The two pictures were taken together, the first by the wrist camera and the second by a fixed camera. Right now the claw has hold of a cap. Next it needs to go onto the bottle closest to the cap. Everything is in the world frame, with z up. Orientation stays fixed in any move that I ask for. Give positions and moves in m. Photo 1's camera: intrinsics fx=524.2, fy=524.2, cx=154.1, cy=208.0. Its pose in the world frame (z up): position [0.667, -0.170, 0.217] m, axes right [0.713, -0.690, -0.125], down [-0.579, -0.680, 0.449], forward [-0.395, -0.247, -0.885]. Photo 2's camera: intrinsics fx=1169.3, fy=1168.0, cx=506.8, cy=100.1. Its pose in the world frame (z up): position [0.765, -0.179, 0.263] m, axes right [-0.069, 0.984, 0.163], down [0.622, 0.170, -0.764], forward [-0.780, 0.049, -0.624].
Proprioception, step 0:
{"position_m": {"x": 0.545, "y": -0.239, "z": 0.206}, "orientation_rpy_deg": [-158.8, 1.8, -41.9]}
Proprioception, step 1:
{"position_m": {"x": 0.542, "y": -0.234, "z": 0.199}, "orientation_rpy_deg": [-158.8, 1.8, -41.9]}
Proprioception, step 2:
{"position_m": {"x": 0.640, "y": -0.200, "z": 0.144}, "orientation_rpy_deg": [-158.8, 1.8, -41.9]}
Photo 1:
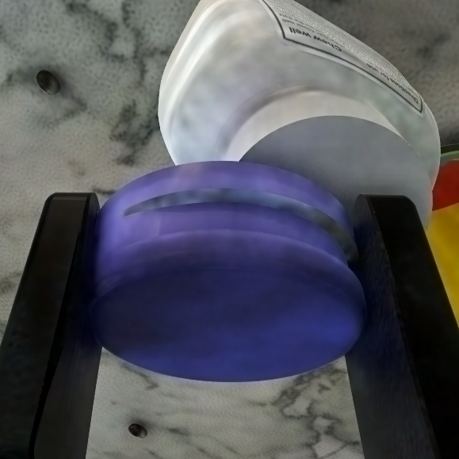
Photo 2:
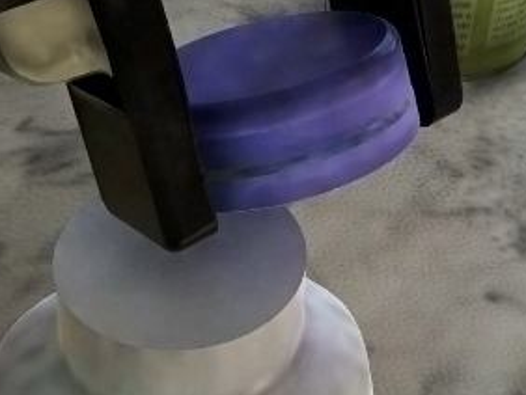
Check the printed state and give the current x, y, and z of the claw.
{"x": 0.640, "y": -0.200, "z": 0.144}
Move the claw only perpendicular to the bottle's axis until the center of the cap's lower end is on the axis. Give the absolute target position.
{"x": 0.653, "y": -0.212, "z": 0.144}
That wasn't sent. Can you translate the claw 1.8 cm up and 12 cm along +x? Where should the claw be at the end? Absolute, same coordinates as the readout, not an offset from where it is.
{"x": 0.760, "y": -0.200, "z": 0.162}
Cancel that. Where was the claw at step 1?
{"x": 0.542, "y": -0.234, "z": 0.199}
